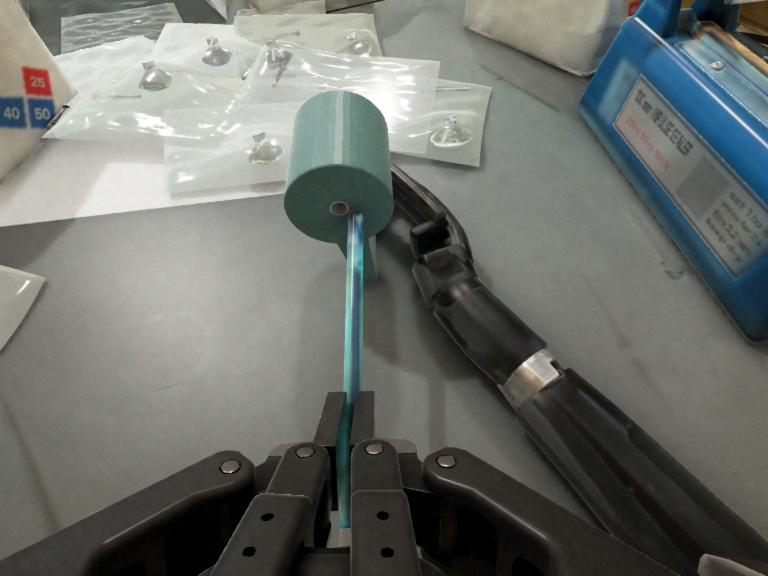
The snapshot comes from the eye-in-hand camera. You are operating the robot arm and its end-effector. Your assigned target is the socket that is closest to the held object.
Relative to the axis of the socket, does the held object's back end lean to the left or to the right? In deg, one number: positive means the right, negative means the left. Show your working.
Leading end at [355, 214]
50 mm back along its center line: [354, 306]
If it were straight, that would be at [356, 301]
The difference has a component of 1.7 px to the left
At about 2.4 px/mm, that's 1.7 / 2.4 = 0.7 mm
Its back end leans asin(0.7 / 50) = 1° that way, so its leading end points to the right
Answer: -1

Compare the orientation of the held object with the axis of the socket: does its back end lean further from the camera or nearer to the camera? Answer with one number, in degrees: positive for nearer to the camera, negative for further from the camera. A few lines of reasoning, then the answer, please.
If it were straight, the held object would be seen about 45° from end-on
It's seen about 50° from end-on
Its back end leans 50 - 45 = 5° further from the camera, so its leading end points nearer to the camera
Answer: -5

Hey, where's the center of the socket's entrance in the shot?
[339, 208]

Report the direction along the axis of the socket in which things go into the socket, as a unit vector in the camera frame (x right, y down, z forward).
[-0.04, -0.82, 0.58]

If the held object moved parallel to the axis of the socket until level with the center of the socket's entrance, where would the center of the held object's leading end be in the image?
[355, 210]
